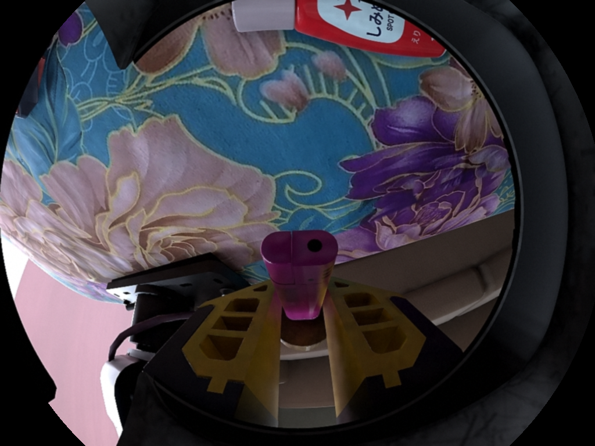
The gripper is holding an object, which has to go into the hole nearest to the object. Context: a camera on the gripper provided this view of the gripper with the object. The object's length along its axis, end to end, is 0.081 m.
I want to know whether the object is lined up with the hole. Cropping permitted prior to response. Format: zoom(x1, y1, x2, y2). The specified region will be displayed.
zoom(260, 250, 360, 350)
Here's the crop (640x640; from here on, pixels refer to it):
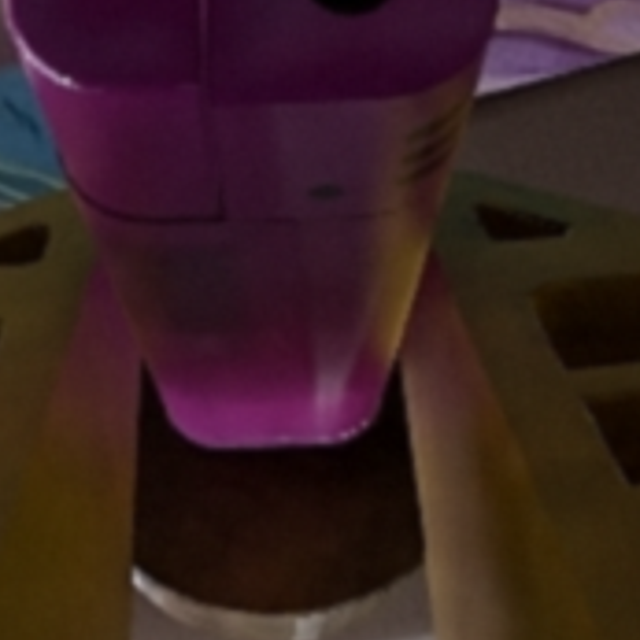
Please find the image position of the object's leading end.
(273, 394)
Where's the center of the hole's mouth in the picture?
(273, 398)
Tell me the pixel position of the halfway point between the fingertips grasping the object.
(264, 235)
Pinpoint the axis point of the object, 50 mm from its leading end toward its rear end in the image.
(263, 225)
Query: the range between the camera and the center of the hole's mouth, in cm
13.2 cm
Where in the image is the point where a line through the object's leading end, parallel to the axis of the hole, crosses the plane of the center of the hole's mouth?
(273, 402)
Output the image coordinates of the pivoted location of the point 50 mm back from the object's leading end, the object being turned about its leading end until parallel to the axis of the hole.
(268, 179)
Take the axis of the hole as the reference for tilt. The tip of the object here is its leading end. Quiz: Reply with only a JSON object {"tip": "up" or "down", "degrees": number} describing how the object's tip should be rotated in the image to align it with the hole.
{"tip": "down", "degrees": 3.4}
